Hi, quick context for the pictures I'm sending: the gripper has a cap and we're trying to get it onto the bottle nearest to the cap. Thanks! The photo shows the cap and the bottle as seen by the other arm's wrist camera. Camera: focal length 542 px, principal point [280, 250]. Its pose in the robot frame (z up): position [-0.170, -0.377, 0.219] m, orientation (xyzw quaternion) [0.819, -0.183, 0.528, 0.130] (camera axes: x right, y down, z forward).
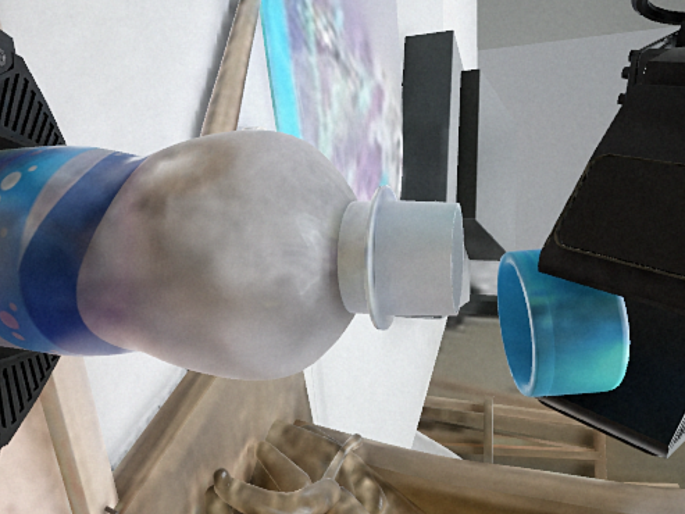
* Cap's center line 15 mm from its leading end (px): [588, 317]
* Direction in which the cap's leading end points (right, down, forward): [-0.98, 0.10, 0.17]
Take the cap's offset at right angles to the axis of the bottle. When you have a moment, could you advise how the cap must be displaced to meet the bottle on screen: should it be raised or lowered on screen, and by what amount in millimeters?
Raised, 13 mm
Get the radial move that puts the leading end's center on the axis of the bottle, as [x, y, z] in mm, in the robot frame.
[3.8, 13.2, 0.0]
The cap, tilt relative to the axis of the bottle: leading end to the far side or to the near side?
Near side
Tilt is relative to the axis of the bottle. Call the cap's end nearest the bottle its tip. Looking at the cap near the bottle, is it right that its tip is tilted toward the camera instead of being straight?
Yes
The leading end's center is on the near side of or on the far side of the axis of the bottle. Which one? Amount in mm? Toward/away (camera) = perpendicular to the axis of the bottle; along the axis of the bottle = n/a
Hard to tell from this view: probably between 3 mm to the near side and 8 mm to the far side. I'd look again from closer, or from another side.
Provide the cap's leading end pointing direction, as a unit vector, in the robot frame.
[-0.27, 0.00, -0.96]
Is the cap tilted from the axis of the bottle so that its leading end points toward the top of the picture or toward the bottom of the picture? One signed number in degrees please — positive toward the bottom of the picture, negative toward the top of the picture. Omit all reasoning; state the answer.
8
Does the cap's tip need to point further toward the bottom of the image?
No
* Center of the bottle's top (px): [457, 259]
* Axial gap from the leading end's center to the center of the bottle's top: 12 mm
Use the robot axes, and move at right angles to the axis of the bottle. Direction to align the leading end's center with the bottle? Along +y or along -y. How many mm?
+y, 13 mm
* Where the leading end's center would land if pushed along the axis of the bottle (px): [457, 319]
